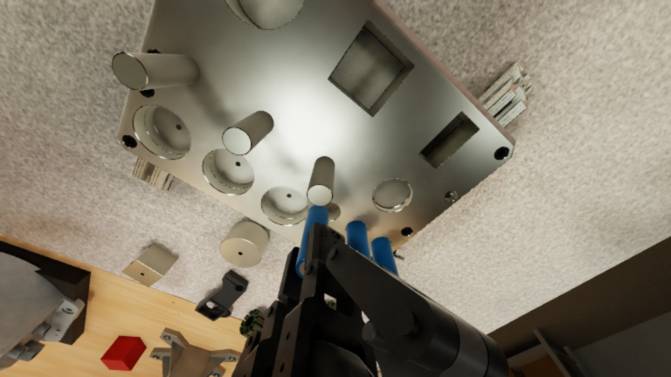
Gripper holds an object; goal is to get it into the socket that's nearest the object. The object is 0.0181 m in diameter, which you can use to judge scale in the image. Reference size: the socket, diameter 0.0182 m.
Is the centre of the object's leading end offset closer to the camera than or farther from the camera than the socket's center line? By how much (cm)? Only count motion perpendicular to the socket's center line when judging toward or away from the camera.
0.12 cm farther
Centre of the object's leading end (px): [318, 213]
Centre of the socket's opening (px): [329, 211]
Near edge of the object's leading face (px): [319, 204]
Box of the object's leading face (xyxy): [307, 204, 329, 223]
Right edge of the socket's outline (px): [340, 213]
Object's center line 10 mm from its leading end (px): [317, 220]
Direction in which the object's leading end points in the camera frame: [0.00, -0.40, 0.92]
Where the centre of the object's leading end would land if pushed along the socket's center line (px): [318, 211]
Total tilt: 6°
